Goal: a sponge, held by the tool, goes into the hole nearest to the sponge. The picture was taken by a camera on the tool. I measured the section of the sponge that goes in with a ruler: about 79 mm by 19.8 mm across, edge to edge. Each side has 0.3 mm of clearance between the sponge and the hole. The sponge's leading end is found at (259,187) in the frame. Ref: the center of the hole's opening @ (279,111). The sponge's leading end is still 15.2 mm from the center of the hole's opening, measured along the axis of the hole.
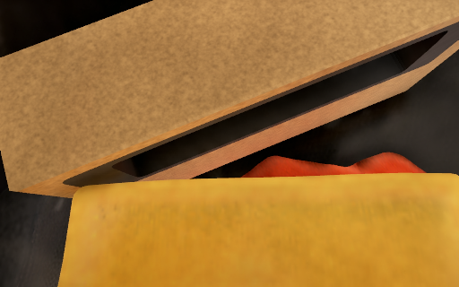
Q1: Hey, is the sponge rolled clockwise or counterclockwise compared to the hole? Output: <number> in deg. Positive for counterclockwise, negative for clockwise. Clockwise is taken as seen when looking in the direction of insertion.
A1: 1
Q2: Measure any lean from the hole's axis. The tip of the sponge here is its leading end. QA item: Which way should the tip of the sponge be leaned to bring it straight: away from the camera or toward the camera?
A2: The tip should be leaned 14° toward the camera.
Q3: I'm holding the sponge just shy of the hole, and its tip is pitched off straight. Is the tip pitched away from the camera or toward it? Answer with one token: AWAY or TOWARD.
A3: AWAY
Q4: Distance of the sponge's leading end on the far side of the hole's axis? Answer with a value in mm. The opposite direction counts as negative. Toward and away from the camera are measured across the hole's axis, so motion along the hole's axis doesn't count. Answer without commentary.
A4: -3.0
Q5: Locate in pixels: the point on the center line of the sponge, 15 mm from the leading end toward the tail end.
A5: (262,257)
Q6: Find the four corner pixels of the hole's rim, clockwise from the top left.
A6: (107,166), (452,28), (405,71), (139,178)
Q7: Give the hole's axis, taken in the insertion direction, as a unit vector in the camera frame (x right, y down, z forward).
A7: [-0.37, -0.90, 0.23]
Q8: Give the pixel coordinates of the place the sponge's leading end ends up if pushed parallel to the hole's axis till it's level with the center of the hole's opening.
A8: (234,128)
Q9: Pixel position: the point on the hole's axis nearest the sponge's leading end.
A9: (306,168)
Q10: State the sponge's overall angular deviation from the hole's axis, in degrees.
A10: 24°
